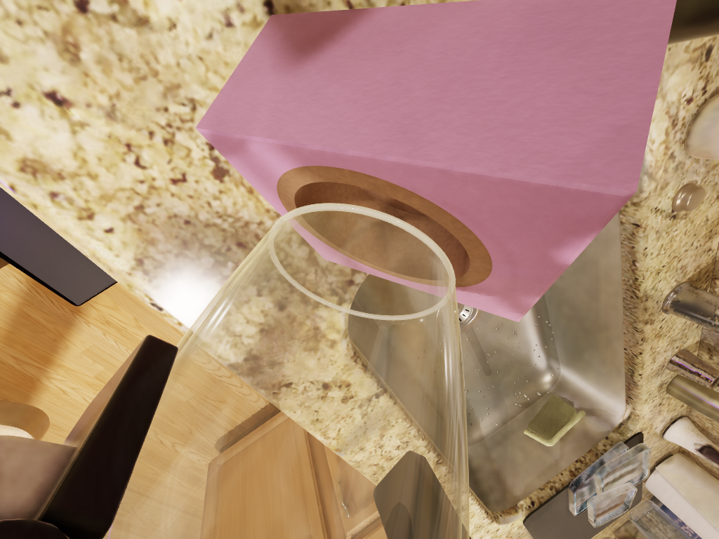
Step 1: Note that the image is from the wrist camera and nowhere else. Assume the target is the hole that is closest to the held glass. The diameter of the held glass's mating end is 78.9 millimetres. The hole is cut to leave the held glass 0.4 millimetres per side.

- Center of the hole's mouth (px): [377, 240]
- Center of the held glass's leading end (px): [358, 272]
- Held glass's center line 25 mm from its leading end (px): [339, 335]
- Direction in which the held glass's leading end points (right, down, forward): [0.25, -0.81, 0.54]
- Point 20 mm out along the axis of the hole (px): [359, 280]
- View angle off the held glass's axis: 58 degrees
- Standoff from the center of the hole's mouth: 20.8 mm
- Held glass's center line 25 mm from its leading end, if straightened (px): [330, 336]
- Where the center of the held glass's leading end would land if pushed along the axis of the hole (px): [379, 224]
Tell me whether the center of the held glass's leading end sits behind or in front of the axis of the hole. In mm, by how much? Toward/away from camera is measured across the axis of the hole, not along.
16.8 mm in front
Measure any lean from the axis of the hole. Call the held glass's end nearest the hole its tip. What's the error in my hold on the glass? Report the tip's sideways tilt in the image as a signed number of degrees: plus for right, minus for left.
-6°
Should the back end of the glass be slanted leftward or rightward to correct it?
It should be slanted leftward.
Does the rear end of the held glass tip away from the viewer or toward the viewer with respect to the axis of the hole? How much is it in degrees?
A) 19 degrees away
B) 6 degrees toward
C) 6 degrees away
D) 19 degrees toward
D
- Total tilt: 20 degrees
